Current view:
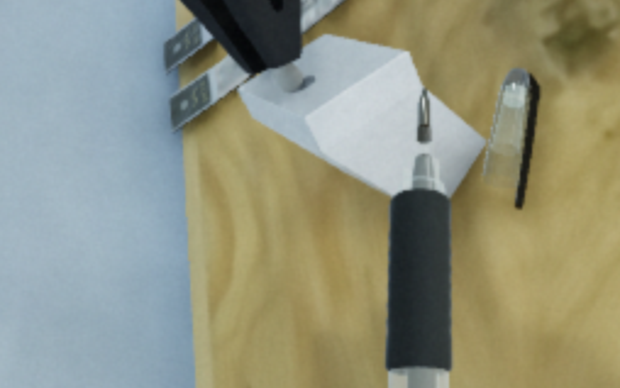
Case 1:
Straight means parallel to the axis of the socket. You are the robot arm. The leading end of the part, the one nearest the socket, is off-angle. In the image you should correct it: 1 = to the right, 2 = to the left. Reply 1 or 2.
2

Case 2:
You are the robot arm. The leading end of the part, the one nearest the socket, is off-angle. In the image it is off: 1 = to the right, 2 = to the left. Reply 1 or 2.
1

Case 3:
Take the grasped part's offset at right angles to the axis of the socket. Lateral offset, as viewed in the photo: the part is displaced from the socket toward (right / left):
Left

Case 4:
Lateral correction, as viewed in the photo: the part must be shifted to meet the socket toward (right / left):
Right

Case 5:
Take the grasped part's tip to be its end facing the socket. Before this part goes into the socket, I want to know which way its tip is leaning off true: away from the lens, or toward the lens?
Away from the lens
